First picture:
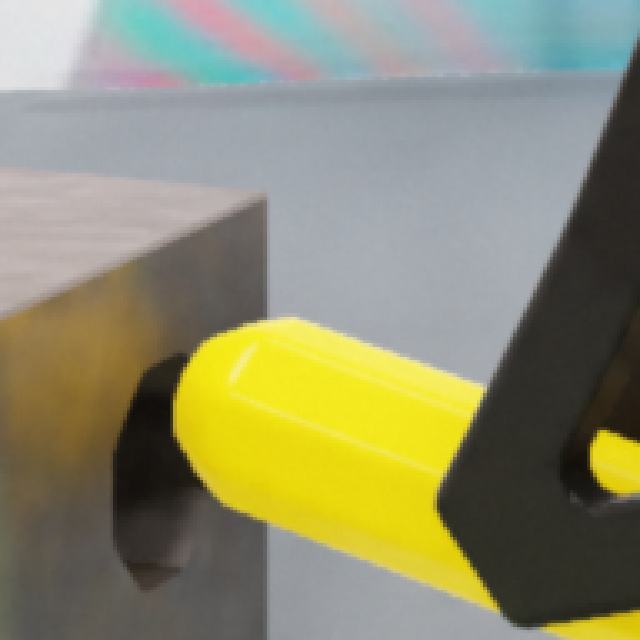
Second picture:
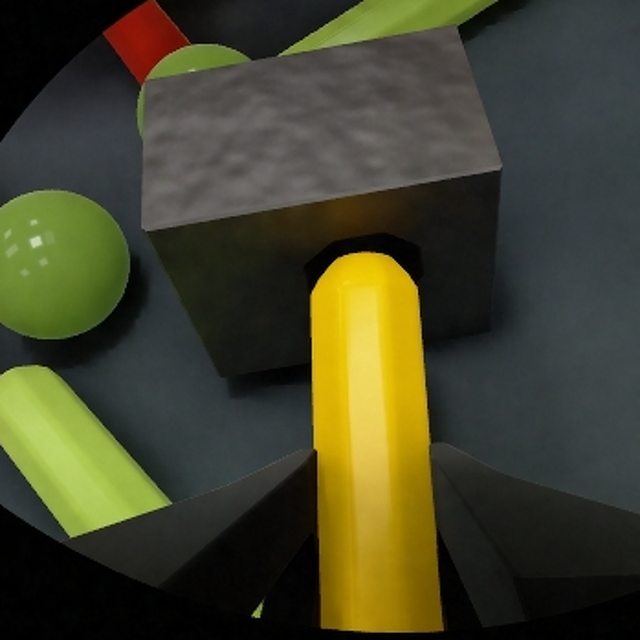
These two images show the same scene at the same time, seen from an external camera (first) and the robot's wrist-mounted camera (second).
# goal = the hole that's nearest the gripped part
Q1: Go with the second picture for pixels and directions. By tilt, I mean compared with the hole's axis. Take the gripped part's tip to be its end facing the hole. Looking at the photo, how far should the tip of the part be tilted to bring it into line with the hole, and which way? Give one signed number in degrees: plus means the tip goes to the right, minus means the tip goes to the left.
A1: -7°

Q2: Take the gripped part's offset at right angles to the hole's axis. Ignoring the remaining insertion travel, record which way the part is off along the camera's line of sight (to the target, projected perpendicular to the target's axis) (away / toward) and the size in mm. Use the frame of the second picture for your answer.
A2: Toward, 8.6 mm

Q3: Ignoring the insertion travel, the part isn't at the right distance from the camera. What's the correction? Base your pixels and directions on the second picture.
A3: Move it farther from the camera.

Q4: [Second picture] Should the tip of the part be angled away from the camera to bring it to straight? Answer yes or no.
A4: yes

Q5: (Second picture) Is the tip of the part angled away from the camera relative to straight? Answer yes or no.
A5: no
